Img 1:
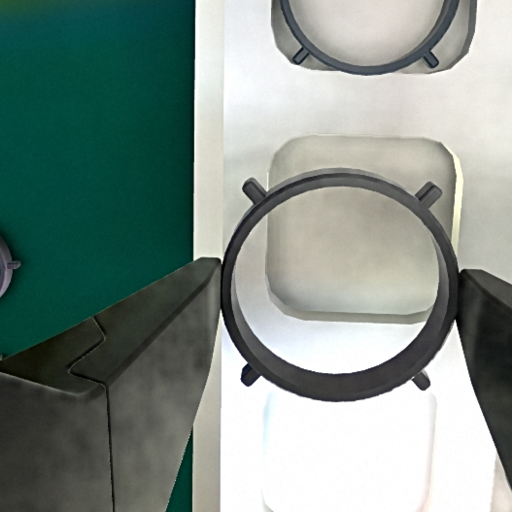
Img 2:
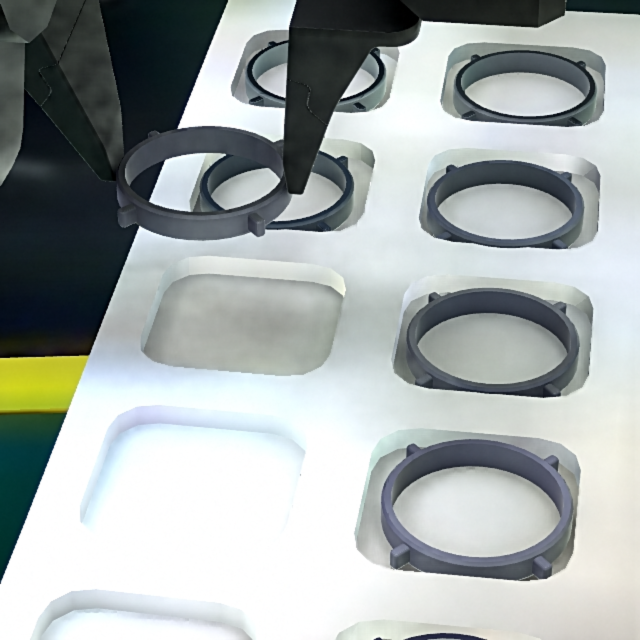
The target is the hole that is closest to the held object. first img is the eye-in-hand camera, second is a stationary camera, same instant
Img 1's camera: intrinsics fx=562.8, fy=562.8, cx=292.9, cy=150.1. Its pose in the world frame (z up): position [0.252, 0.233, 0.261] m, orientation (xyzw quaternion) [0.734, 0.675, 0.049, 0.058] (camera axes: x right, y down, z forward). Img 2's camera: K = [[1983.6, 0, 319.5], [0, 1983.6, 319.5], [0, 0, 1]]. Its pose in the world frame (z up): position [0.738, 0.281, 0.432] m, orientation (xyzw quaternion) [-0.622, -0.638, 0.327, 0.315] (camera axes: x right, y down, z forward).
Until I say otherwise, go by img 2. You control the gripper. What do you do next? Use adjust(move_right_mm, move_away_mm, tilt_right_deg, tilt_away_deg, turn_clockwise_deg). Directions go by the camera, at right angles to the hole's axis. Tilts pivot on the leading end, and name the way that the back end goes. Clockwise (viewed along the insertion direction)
adjust(9.1, -2.9, 0, 0, 0)
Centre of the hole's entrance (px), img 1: (362, 231)
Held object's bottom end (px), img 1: (336, 278)
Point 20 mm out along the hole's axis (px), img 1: (371, 256)
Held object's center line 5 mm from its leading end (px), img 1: (338, 288)
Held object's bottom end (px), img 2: (205, 193)
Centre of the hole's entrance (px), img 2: (244, 313)
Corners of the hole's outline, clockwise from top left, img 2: (170, 252), (351, 267), (324, 380), (129, 363)
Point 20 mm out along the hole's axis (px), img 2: (242, 253)
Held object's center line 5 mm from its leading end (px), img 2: (204, 177)
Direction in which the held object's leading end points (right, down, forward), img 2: [0.00, 0.81, 0.58]
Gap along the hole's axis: 37.5 mm
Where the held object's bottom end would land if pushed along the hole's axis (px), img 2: (210, 308)
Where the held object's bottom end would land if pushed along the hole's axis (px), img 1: (327, 226)
